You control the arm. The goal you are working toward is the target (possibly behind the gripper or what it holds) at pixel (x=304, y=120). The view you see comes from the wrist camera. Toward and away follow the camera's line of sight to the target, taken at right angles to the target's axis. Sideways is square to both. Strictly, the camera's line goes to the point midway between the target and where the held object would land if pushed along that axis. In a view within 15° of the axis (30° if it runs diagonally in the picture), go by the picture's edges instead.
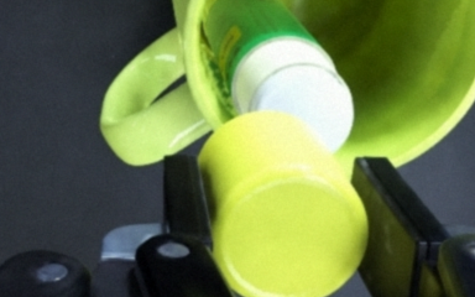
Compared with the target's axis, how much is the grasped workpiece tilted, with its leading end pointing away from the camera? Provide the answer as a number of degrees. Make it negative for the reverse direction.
1
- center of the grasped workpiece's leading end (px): x=263, y=175
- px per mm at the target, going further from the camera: 3.7
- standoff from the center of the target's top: 23 mm
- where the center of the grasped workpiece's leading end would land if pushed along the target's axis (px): x=247, y=135
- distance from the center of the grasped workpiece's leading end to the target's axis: 15 mm
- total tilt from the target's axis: 1 degree
